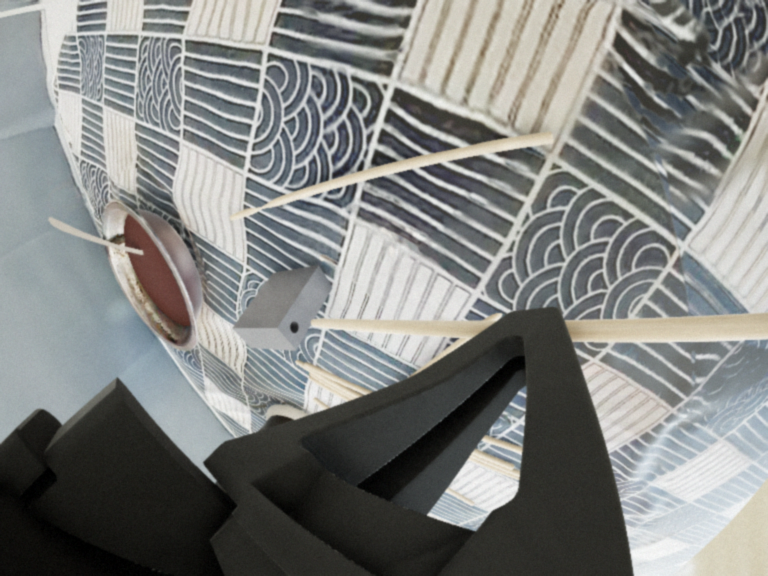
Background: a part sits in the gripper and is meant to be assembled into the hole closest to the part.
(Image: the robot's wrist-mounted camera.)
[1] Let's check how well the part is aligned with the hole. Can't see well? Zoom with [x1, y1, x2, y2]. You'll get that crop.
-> [280, 280, 380, 380]
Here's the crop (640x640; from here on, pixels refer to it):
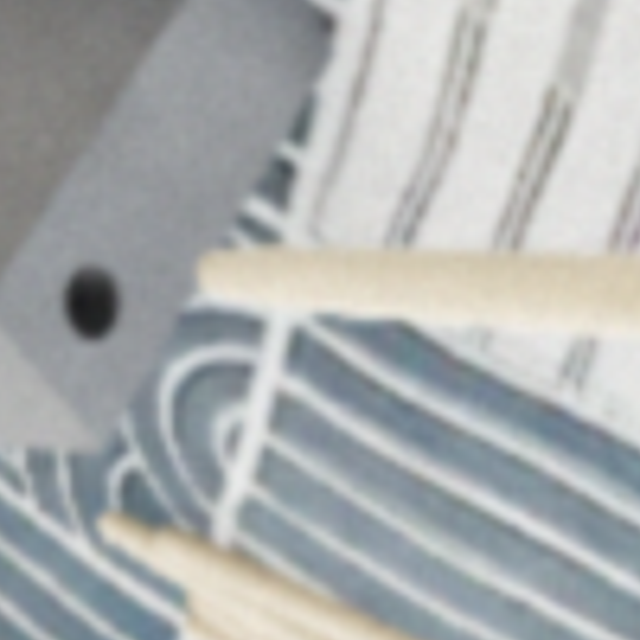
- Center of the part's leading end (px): (213, 272)
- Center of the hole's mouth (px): (92, 302)
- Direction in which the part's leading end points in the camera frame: [-0.61, 0.06, 0.79]
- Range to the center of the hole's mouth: 18.6 cm
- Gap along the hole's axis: 9.9 mm
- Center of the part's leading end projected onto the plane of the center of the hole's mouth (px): (129, 275)
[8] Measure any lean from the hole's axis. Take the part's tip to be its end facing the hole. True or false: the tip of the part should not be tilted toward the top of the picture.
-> True
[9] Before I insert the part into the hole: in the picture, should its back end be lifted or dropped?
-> Lifted
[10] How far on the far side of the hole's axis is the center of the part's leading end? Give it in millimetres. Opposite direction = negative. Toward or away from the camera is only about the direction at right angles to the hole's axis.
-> +4.7
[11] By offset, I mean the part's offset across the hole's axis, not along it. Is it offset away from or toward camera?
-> Away
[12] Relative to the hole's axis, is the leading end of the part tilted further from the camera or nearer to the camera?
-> Further
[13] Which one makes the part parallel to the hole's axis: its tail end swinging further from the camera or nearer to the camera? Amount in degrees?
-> 21.9 degrees further
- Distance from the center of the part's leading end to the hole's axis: 5.2 mm
